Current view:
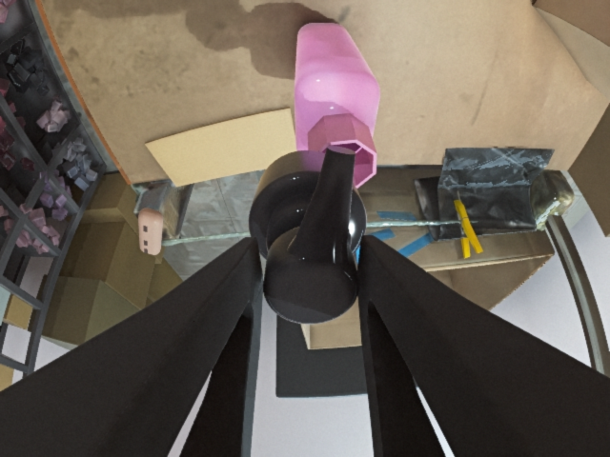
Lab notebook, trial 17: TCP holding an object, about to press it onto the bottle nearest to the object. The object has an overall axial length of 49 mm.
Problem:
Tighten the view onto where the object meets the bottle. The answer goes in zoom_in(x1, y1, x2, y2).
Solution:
zoom_in(110, 90, 420, 400)
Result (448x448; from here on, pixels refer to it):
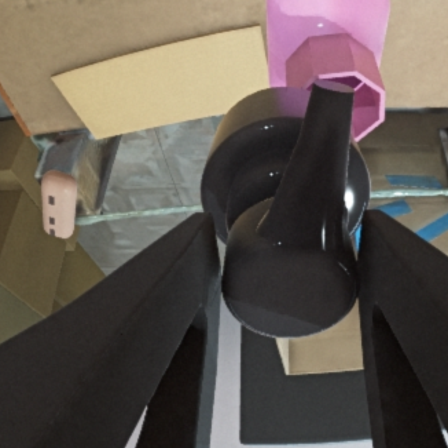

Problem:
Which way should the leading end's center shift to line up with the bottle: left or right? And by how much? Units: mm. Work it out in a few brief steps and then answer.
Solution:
Leading end at (283, 155), bottle at (337, 111)
Gap along the axis ≈ 19.8 mm
Pushed straight on, it lands at (281, 102)
Its miss has a component of 54.3 px left
Scale that way ≈ 3.54 px/mm
Offset = 54.3 / 3.54 = 15.3 mm
Final answer: 15.3 mm right

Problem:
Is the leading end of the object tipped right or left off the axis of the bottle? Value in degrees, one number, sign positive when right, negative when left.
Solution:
-3

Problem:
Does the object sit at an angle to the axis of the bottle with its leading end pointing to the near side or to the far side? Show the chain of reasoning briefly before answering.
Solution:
If it were straight, the object would be seen about 49° from end-on
It's seen about 25° from end-on
Its rear end leans 49 - 25 = 24° to the near side, so its leading end points to the far side
Final answer: far side

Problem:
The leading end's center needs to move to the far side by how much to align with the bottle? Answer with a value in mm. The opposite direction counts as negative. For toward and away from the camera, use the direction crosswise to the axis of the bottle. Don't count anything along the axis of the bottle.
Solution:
5.3

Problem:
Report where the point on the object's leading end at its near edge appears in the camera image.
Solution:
(272, 87)

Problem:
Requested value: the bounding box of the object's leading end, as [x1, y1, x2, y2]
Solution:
[212, 87, 353, 214]

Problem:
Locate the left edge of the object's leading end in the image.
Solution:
(213, 164)

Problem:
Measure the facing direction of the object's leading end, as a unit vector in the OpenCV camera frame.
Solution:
[-0.02, -0.51, 0.86]

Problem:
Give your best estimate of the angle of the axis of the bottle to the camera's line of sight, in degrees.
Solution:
43

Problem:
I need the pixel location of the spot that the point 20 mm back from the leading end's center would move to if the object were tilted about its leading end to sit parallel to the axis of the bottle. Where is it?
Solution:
(285, 224)
